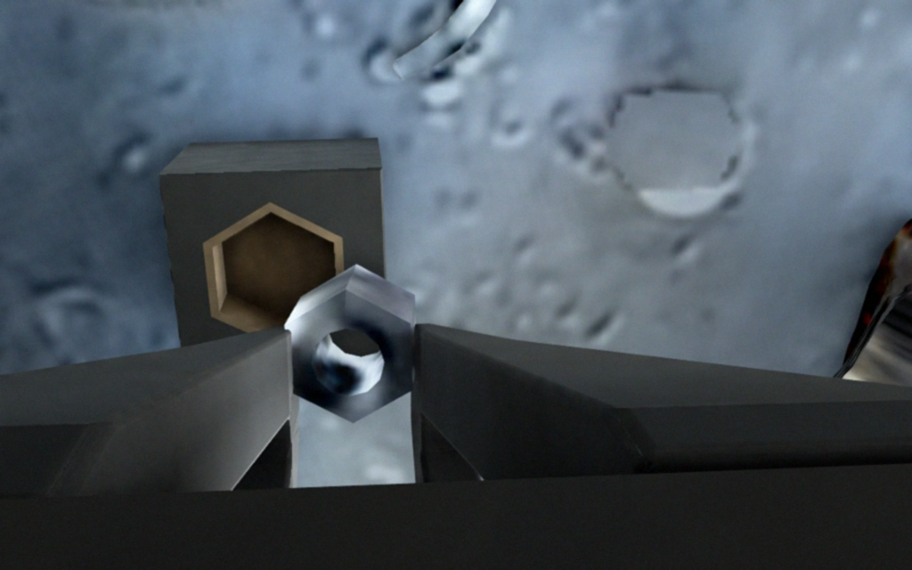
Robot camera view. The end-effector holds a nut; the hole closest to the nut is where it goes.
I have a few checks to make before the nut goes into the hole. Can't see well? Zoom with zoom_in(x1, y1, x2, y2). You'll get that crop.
zoom_in(130, 10, 560, 440)
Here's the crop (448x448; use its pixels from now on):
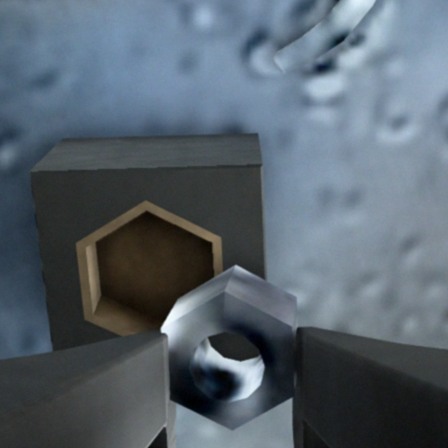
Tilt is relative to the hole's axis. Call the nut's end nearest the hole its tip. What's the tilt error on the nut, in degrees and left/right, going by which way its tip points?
7° right
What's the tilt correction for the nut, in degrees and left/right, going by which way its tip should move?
7° left
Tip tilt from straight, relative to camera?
2° away from the camera.
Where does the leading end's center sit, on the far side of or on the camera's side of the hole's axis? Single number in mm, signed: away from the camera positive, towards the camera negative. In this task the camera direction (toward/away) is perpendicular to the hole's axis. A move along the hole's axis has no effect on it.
3
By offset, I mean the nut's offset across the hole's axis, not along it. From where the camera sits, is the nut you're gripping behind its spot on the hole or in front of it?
Behind
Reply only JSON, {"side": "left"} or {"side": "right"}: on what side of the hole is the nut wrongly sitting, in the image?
{"side": "right"}
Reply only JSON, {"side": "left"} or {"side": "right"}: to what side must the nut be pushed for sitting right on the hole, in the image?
{"side": "left"}
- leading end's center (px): (239, 330)
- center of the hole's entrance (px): (152, 278)
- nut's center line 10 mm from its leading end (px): (229, 359)
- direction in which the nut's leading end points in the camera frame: [0.00, -0.29, 0.96]
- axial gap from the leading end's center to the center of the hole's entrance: 8 mm
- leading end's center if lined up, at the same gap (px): (146, 300)
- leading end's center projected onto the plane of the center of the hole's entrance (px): (238, 307)
